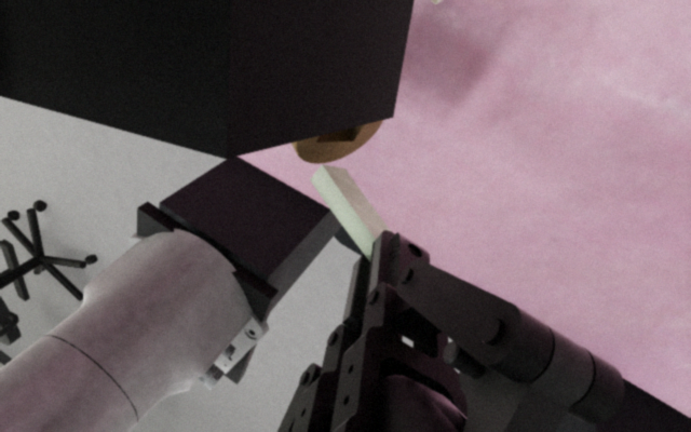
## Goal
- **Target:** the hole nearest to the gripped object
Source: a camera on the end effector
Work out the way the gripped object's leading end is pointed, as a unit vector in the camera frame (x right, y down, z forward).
[-0.56, -0.74, 0.38]
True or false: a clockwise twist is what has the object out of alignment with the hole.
True
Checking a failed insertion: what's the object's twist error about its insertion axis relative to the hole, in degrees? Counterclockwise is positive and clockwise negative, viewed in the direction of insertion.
-18°
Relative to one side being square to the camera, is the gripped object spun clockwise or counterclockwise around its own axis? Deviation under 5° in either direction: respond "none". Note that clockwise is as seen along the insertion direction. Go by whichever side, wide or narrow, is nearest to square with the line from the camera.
counterclockwise
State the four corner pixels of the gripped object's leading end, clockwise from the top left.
(322, 164), (345, 168), (333, 182), (309, 179)
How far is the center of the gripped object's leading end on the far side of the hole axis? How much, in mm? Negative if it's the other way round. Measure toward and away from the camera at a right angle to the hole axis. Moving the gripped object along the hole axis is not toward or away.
1
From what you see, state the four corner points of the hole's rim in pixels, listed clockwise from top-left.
(329, 118), (368, 118), (353, 141), (315, 142)
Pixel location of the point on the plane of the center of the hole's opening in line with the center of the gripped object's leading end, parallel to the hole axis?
(313, 149)
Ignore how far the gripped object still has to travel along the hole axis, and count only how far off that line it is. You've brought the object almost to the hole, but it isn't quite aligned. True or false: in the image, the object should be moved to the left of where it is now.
False
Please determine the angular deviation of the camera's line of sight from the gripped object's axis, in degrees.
62
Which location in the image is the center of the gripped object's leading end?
(328, 174)
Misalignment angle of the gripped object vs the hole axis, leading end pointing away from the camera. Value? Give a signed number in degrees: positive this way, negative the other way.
0
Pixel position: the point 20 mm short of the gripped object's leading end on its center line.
(351, 204)
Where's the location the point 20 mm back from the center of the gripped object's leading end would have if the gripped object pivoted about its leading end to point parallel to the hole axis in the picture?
(347, 207)
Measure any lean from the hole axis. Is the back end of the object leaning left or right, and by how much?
Right, 7°
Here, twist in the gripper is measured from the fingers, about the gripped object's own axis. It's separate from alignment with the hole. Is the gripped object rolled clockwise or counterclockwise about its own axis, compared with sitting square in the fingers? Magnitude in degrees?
8° clockwise
